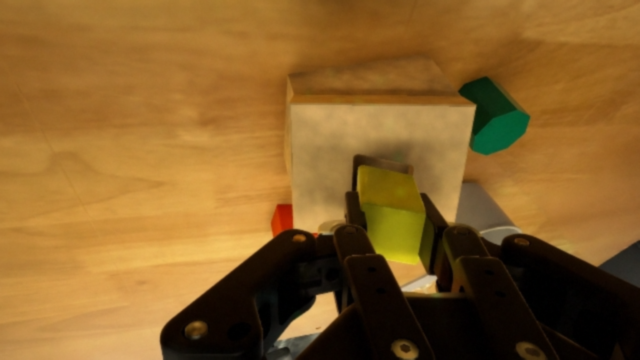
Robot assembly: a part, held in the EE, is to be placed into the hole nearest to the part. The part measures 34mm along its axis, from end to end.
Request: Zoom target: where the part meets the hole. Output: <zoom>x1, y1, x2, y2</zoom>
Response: <zoom>300, 140, 440, 280</zoom>
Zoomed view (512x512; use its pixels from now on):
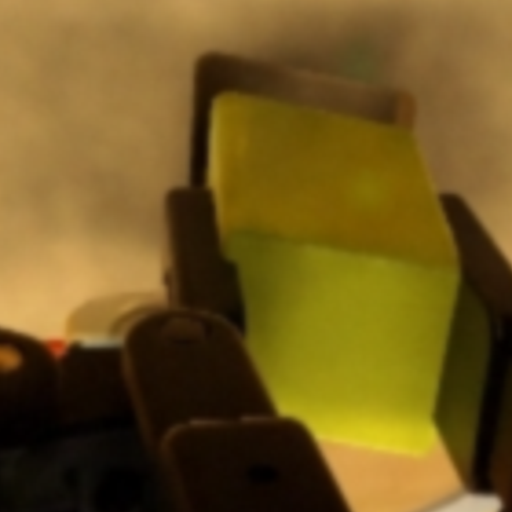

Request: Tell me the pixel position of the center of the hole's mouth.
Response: (298, 172)

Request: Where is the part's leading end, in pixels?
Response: (305, 196)

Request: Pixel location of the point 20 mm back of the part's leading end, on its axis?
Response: (322, 279)

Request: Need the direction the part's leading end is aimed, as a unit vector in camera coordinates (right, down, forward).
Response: [0.05, -0.50, 0.87]

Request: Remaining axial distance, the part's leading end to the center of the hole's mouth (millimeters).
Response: 8 mm

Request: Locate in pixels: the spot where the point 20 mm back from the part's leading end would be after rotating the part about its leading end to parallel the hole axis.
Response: (325, 266)

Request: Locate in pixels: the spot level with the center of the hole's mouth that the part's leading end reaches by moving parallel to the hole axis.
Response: (298, 171)

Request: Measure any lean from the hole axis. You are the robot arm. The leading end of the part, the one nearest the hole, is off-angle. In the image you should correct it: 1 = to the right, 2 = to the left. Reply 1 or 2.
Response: 2

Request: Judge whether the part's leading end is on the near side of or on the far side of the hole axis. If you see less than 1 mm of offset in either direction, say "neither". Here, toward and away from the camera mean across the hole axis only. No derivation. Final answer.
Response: neither

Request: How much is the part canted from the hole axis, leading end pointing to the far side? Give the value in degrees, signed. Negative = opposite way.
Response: -5
